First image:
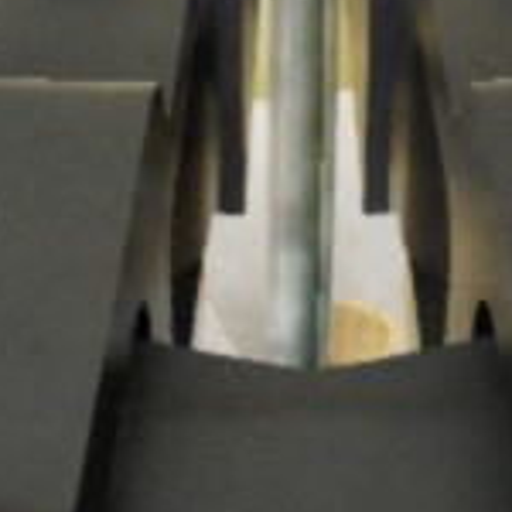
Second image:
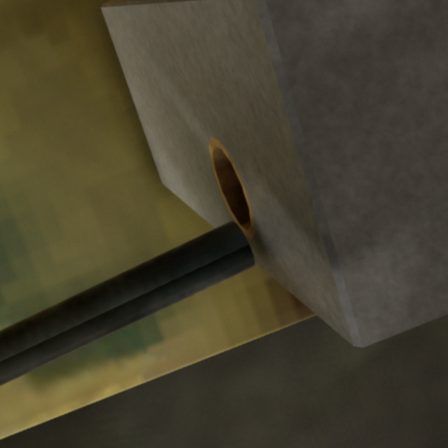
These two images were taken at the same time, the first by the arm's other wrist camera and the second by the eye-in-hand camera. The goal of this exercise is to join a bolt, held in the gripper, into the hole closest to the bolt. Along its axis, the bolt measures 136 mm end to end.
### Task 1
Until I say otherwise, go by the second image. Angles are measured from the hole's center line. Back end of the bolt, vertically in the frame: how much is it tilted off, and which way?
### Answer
3°, down
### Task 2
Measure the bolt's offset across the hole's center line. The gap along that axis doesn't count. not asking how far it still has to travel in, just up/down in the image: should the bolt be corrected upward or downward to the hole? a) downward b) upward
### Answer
b
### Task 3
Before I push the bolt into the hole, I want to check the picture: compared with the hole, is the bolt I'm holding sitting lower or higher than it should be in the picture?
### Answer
lower
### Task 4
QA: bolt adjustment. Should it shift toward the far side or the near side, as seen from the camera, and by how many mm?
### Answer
Far side, 2.4 mm
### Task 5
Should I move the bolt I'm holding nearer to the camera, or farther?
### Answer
I should move it farther.
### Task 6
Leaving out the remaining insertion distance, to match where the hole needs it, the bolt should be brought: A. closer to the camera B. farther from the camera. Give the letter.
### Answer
B
